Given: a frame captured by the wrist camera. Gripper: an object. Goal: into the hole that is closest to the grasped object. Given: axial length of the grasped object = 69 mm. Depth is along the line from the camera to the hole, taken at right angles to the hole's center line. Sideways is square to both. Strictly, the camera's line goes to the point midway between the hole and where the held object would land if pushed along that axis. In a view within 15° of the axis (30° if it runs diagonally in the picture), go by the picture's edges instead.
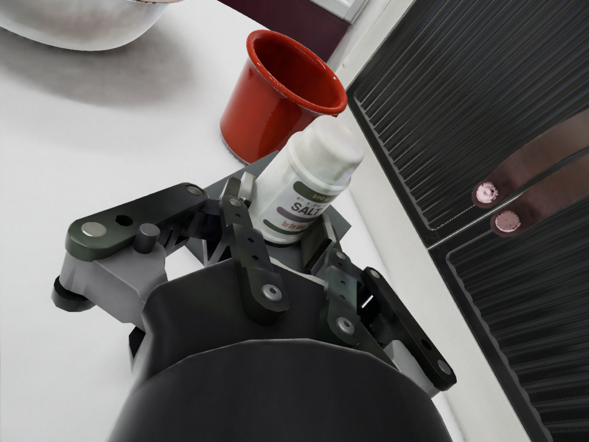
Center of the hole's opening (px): [272, 215]
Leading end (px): [273, 212]
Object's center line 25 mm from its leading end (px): [294, 188]
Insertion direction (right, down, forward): [-0.51, 0.53, 0.68]
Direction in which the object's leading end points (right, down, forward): [-0.51, 0.52, 0.68]
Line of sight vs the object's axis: 45°
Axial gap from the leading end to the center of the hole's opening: 2.4 mm
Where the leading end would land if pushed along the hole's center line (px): [272, 214]
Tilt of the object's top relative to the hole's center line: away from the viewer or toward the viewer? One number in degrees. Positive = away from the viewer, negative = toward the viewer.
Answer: 0
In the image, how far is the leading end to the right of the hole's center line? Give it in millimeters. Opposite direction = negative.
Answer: -0.6
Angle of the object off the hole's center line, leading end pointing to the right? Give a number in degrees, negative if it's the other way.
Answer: 0
